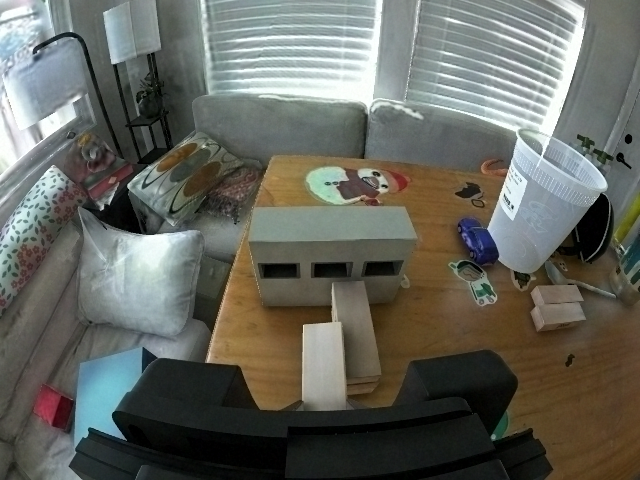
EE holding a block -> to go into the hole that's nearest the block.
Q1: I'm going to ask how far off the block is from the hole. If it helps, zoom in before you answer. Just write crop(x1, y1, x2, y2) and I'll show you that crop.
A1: crop(220, 250, 420, 450)
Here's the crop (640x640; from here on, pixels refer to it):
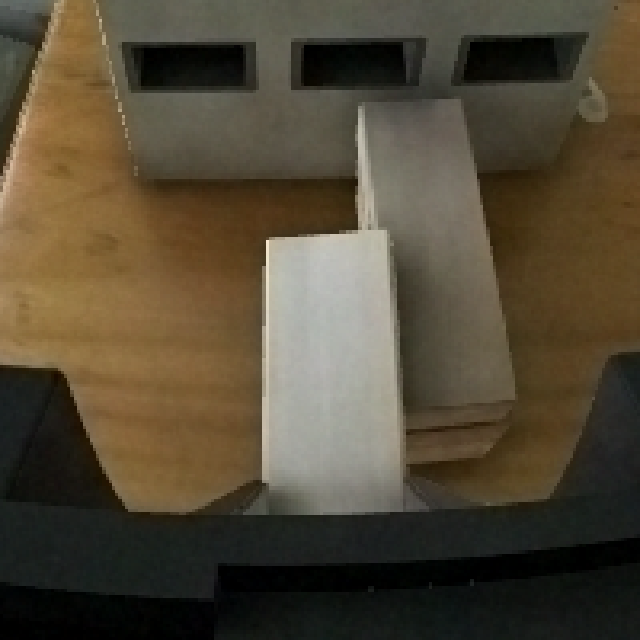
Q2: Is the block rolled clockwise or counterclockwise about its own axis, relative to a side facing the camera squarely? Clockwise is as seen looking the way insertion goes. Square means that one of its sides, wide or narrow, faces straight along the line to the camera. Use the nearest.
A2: Counterclockwise
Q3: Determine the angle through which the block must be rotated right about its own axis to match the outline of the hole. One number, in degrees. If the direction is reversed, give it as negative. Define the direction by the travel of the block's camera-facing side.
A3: 9
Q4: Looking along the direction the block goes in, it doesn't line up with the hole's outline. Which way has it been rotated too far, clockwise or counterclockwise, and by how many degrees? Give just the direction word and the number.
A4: counterclockwise 9
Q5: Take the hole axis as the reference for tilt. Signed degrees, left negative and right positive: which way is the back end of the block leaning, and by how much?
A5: -2°
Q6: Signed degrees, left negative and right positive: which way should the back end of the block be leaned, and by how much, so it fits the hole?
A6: +2°
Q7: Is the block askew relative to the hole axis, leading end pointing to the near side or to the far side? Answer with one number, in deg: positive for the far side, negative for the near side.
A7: 0
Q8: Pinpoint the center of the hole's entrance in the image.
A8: [357, 64]
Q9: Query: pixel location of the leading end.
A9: [331, 248]
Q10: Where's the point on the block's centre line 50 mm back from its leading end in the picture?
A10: [338, 489]
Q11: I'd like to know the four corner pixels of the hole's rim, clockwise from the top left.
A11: [302, 44], [415, 41], [408, 83], [301, 86]
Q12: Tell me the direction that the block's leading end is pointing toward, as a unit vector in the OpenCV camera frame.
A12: [-0.02, -0.71, 0.71]
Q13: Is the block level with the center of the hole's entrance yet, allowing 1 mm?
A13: No
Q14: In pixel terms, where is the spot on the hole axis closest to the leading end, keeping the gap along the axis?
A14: [374, 246]
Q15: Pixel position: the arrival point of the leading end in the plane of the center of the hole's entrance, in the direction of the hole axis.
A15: [320, 66]
